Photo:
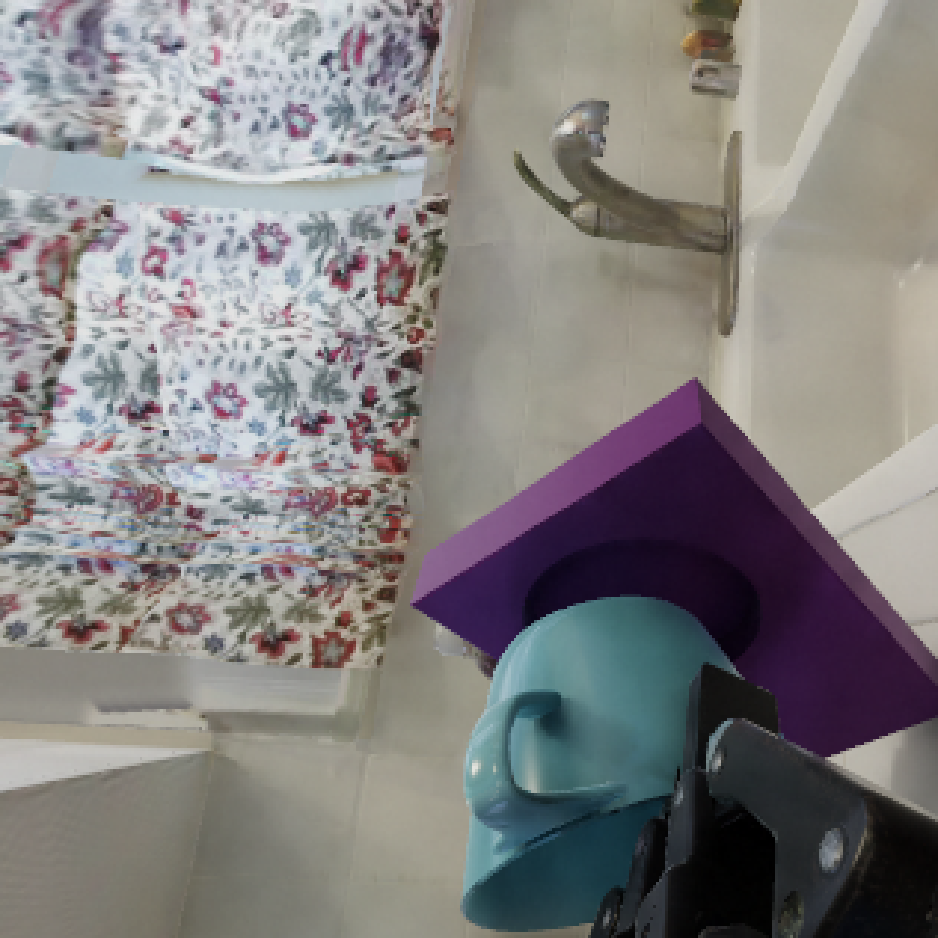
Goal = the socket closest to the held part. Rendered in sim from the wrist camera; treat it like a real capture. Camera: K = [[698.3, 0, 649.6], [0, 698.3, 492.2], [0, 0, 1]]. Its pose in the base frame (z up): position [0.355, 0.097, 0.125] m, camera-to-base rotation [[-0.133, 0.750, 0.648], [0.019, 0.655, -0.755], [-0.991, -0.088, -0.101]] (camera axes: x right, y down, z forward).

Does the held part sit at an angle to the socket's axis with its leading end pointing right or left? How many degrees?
Left, 14°

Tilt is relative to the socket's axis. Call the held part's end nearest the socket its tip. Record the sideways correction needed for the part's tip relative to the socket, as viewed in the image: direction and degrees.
Right, 14°

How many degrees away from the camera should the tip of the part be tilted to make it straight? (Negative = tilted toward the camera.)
7°

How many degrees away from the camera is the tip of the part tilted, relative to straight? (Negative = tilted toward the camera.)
-7°

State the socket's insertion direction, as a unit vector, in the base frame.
[0.00, -1.00, 0.00]

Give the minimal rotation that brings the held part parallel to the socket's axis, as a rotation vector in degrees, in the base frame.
[15, 0, 5]

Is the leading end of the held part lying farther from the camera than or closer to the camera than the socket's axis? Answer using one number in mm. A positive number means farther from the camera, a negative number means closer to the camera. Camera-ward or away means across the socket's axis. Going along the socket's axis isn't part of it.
1.0
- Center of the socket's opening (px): (642, 622)
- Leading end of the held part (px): (599, 651)
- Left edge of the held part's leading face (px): (497, 673)
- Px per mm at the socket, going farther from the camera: 1.9
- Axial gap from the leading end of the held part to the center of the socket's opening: 11.5 mm
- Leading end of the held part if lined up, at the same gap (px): (643, 650)
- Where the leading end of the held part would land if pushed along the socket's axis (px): (600, 623)
